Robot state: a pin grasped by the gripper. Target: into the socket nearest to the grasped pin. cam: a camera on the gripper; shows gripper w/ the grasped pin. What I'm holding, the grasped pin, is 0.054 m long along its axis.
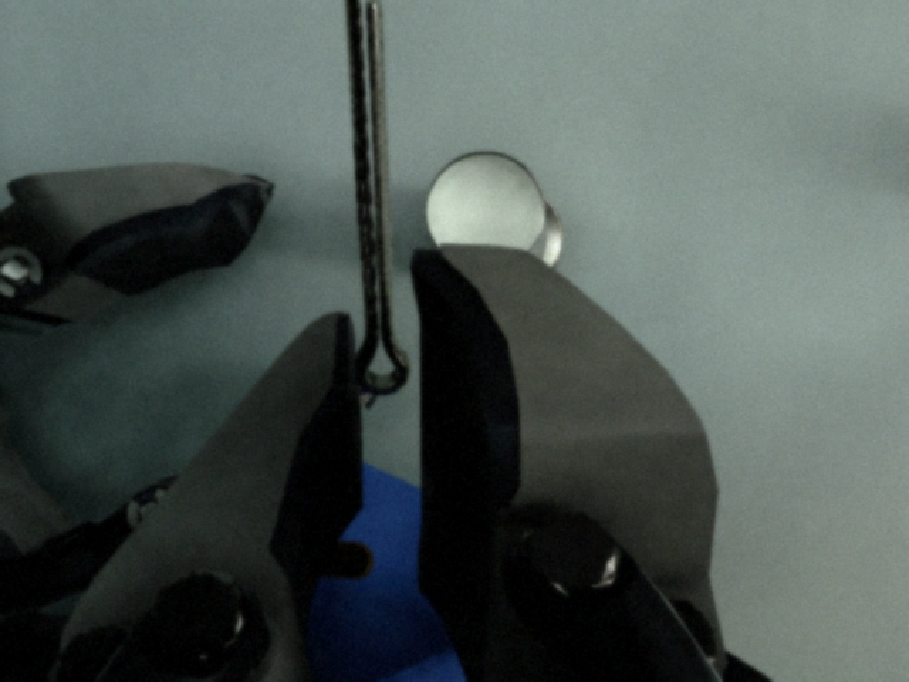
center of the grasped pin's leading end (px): (383, 392)
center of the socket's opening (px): (332, 558)
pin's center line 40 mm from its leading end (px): (368, 104)
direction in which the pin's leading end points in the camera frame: [0.00, 0.85, 0.53]
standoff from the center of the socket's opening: 30 mm
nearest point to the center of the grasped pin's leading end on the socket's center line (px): (355, 398)
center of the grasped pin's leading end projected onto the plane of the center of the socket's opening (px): (358, 551)
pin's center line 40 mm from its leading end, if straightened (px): (427, 110)
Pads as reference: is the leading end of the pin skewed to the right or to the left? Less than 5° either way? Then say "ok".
ok
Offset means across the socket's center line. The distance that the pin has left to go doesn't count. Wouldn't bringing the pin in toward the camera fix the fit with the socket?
Yes
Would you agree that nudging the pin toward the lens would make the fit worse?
No
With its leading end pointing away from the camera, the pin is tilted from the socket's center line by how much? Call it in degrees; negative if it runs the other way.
-1
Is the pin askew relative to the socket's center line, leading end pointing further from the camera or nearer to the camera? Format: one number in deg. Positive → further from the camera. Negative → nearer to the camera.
-1
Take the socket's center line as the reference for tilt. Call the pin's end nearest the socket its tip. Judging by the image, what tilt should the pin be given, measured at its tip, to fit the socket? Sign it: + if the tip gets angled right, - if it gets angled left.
-10°
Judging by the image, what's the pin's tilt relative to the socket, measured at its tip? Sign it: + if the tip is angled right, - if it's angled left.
10°
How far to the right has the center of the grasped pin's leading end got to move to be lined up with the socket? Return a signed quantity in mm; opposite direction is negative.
-4
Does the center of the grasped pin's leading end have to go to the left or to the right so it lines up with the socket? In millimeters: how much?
left, 4 mm
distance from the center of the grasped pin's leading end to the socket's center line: 4 mm
